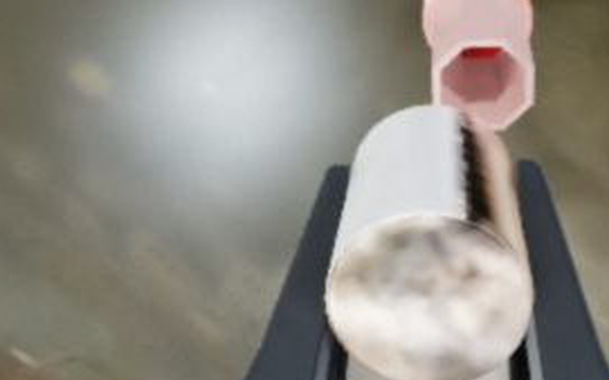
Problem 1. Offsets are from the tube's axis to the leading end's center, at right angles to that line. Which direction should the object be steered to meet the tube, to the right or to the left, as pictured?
It should be steered to the right.

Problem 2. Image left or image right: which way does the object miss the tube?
Image left

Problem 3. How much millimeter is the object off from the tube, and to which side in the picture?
9.2 mm to the left

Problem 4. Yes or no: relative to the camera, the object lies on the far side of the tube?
Yes

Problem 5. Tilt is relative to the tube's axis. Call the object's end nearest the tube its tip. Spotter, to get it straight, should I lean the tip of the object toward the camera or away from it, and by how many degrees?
Toward the camera, 6.1°
